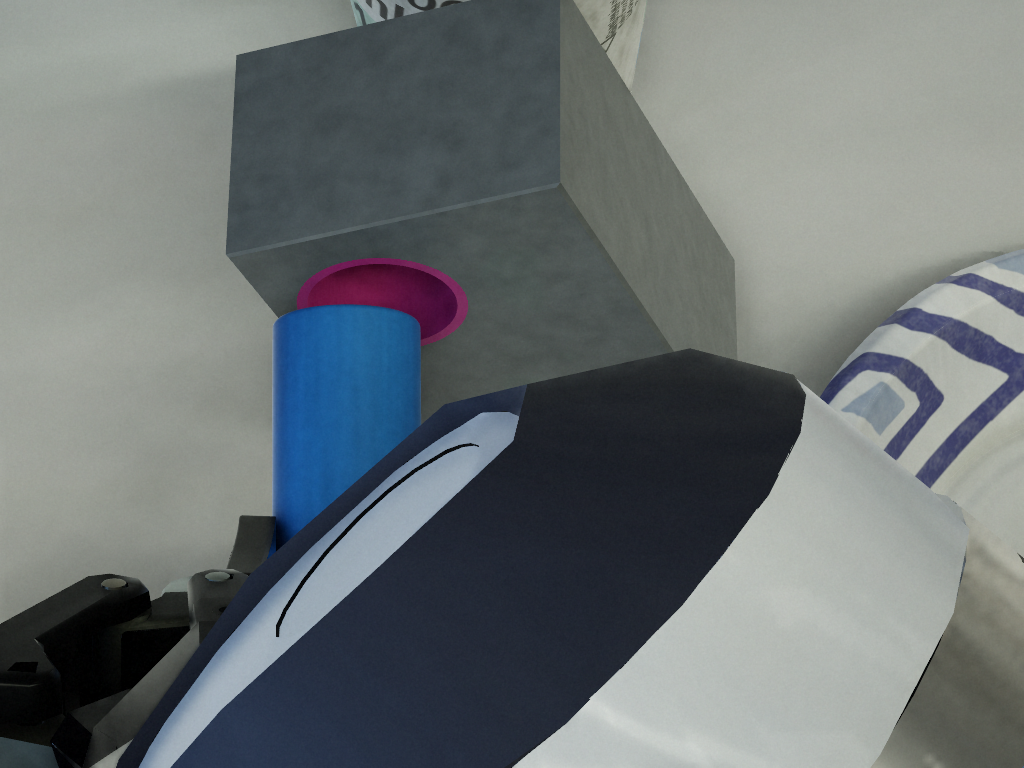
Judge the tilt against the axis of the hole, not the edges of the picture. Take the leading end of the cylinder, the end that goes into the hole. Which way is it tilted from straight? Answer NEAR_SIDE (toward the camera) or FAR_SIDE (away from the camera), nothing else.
NEAR_SIDE
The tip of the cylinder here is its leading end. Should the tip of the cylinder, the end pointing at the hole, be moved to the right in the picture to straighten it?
Yes
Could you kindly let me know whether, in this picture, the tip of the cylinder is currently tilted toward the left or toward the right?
The tip is tilted toward the left.
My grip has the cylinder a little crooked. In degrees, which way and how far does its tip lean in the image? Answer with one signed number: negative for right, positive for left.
2°
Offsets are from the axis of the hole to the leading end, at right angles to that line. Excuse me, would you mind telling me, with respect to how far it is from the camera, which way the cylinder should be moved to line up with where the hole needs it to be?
Farther from the camera
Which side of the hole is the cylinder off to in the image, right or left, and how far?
Left, 7 mm
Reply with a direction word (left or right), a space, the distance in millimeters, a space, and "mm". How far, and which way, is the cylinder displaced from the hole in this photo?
left 7 mm
